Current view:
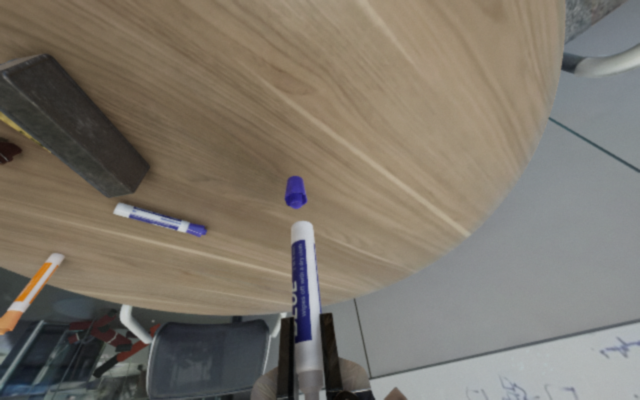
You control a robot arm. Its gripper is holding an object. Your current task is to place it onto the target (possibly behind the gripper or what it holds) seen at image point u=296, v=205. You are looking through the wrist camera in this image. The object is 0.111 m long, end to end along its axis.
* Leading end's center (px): (302, 227)
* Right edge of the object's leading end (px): (312, 226)
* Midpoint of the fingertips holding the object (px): (308, 326)
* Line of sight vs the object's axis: 52°
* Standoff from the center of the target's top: 19 mm
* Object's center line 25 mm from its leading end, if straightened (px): (304, 255)
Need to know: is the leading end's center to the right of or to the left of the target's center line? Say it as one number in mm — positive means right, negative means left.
4
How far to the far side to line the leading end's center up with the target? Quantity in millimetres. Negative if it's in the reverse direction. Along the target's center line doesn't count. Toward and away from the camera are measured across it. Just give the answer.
-6
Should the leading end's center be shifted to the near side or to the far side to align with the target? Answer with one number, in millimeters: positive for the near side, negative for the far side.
6
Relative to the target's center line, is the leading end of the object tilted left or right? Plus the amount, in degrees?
Right, 1°
